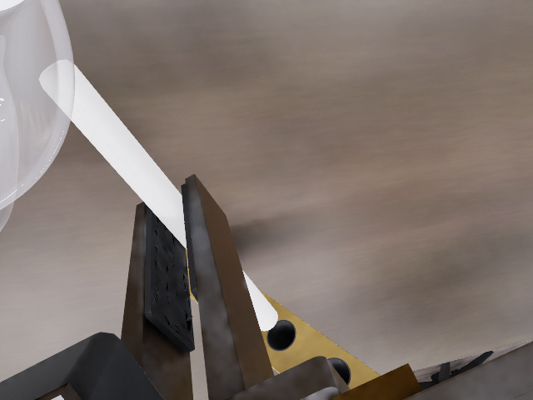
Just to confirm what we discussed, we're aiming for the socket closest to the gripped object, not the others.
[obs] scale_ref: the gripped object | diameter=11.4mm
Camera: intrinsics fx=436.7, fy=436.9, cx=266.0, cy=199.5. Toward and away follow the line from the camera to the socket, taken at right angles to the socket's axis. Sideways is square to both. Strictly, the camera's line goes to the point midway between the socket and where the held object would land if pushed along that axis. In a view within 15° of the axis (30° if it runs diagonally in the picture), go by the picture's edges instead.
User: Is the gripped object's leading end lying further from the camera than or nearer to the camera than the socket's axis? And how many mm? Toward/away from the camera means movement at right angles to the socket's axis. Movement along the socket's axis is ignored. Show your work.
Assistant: Leading end at (267, 320), socket at (281, 335)
Gap along the axis ≈ 5.9 mm
Pushed straight in, it lands at (272, 325)
Its miss has a component of 13.0 px further from the camera
Scale that way ≈ 1.88 px/mm
Offset = 13.0 / 1.88 = 6.9 mm
Answer: Further, 6.9 mm
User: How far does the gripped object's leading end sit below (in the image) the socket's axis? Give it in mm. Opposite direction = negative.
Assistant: -0.6
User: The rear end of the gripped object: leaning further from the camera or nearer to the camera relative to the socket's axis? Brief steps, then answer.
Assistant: If it were straight, the gripped object would be seen about 34° from end-on
It's seen about 41° from end-on
Its rear end leans 41 - 34 = 7° further from the camera, so its leading end points nearer to the camera
Answer: Further
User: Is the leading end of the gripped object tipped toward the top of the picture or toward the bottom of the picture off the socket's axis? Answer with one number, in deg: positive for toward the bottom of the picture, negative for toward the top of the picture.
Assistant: +4
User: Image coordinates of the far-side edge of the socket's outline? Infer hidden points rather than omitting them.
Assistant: (272, 326)
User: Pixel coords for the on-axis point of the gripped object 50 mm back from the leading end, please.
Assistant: (211, 255)
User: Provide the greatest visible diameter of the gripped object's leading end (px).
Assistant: 25 px
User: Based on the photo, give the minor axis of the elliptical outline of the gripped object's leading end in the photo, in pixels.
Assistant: 19 px
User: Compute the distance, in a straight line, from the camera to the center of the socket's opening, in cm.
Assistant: 20.8 cm
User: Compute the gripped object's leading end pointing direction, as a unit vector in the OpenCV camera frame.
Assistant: [0.43, 0.67, 0.60]
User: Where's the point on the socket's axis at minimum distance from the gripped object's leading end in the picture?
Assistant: (276, 330)
